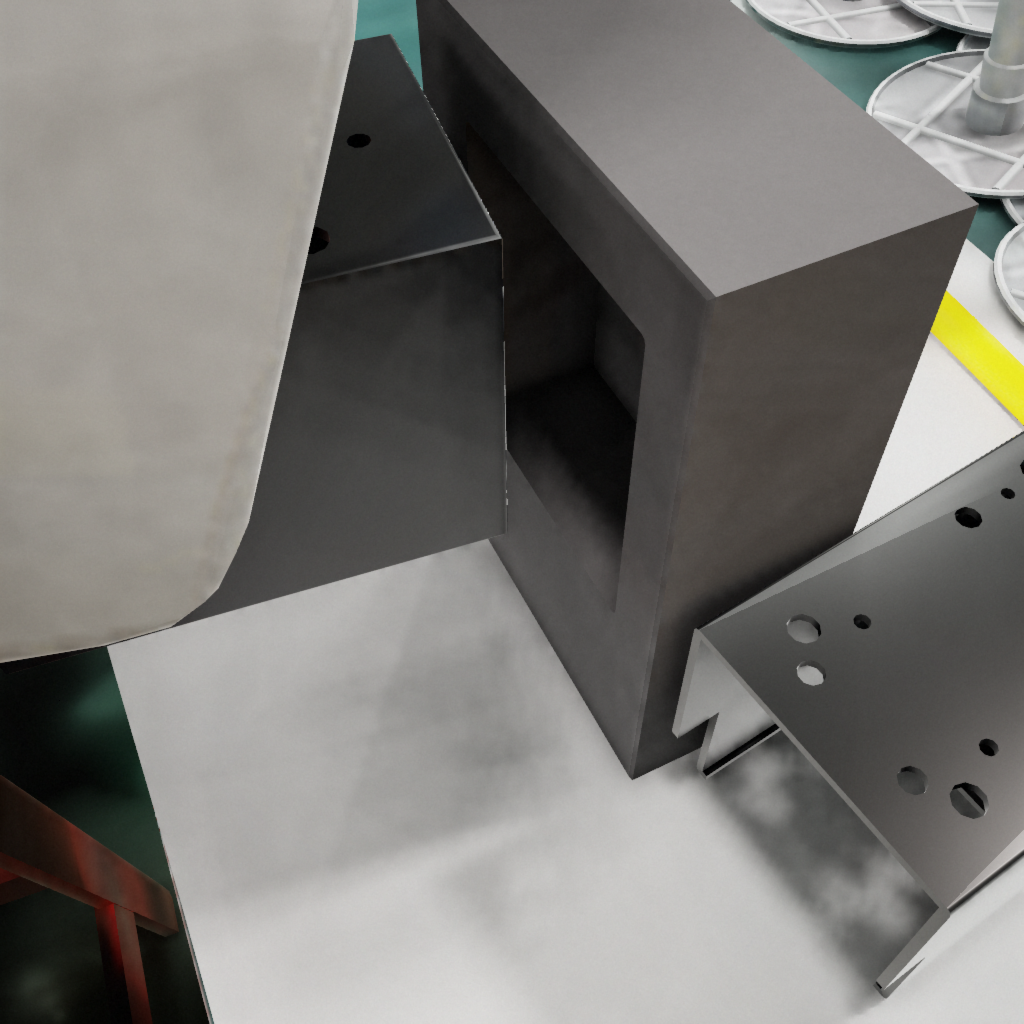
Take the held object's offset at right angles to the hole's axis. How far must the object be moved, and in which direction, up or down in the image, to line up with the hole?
21.0 mm down
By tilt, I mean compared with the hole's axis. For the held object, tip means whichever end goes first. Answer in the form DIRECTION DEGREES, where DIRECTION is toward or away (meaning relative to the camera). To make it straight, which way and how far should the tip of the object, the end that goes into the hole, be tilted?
away 5
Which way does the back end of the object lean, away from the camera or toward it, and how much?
Away from the camera, 5 degrees.
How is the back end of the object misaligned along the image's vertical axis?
Tilted up
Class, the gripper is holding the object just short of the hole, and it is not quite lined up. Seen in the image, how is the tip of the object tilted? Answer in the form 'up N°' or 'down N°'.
down 5°
